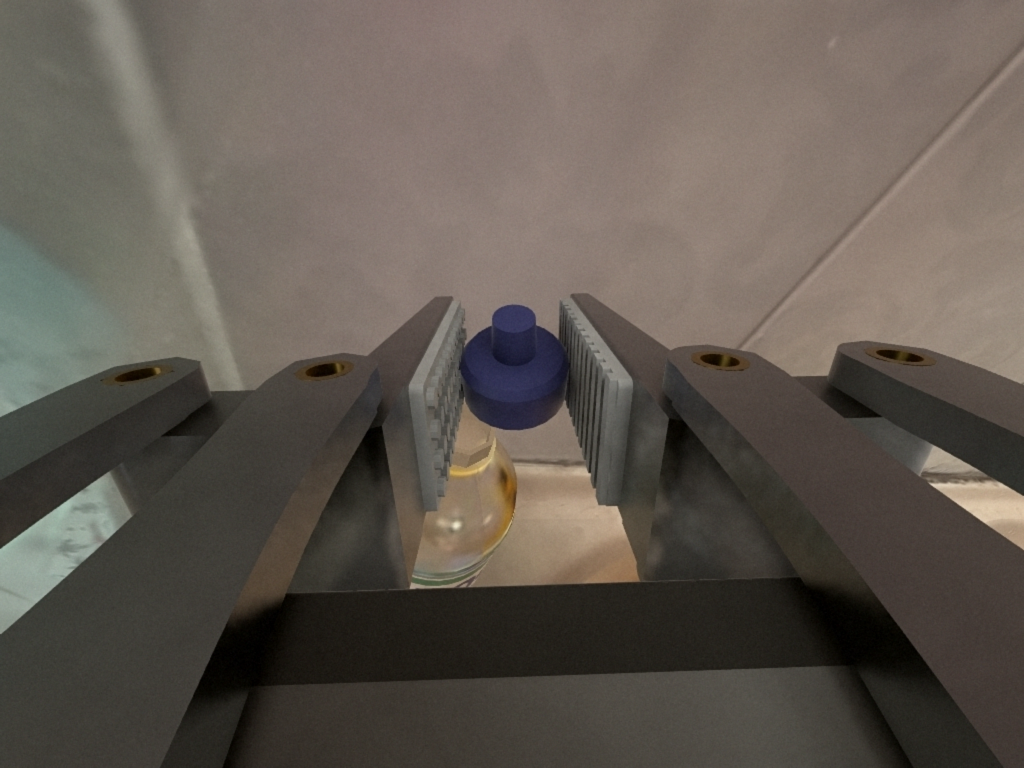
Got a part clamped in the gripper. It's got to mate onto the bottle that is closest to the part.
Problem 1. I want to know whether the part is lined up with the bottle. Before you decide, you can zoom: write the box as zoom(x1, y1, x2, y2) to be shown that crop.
zoom(340, 280, 650, 590)
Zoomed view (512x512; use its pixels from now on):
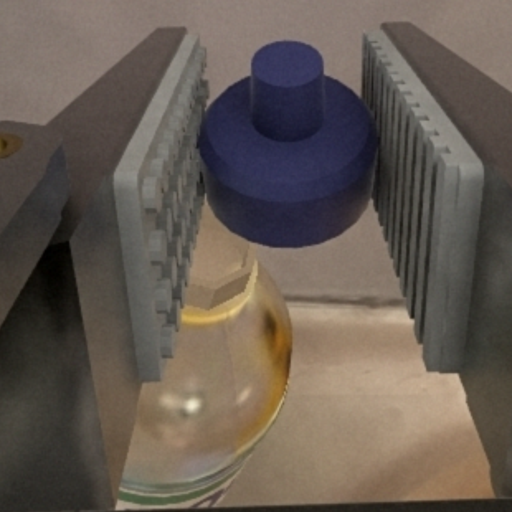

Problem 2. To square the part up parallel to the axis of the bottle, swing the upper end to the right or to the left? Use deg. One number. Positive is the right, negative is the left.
15
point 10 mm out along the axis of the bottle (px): [215, 204]

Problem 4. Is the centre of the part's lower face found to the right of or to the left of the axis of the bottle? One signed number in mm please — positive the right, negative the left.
9.4

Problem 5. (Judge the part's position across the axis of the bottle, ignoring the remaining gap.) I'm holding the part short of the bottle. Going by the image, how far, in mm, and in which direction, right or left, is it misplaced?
9.4 mm, right

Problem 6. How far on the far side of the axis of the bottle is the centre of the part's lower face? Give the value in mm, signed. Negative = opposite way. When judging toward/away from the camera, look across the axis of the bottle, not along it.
-1.4

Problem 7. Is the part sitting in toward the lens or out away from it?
in
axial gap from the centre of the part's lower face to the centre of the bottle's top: 22.8 mm
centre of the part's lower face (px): [288, 179]
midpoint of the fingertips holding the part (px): [286, 103]
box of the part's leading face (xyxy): [204, 120, 372, 248]

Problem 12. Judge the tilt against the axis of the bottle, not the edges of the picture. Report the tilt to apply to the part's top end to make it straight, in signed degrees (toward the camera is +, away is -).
-4°
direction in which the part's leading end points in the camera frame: [0.01, 0.66, 0.75]
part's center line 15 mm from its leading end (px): [287, 104]
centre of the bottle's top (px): [205, 240]
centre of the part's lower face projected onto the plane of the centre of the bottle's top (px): [254, 263]
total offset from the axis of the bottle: 9.5 mm
